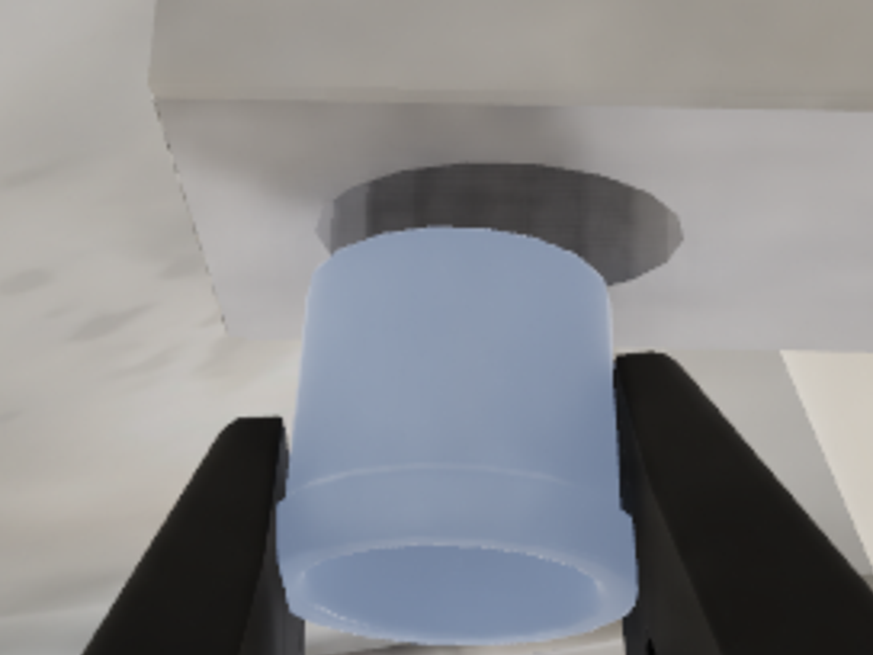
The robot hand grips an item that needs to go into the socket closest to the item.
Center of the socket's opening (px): (499, 235)
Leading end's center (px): (458, 289)
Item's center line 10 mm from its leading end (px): (453, 463)
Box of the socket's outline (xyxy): [315, 163, 683, 297]
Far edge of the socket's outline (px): (496, 298)
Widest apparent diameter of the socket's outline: 369 px
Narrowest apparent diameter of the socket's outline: 135 px
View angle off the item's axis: 66°
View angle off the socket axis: 69°
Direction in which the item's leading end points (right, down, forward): [0.03, -0.84, 0.54]
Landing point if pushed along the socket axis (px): (459, 234)
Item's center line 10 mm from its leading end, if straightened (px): (454, 467)
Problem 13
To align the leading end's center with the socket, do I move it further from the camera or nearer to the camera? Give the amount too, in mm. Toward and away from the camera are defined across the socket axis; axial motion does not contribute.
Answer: Further, 0.1 mm
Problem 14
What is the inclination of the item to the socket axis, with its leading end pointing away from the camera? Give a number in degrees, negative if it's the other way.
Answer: +4
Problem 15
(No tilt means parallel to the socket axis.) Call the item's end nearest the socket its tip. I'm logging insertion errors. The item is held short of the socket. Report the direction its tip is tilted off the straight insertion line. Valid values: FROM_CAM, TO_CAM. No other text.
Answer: FROM_CAM
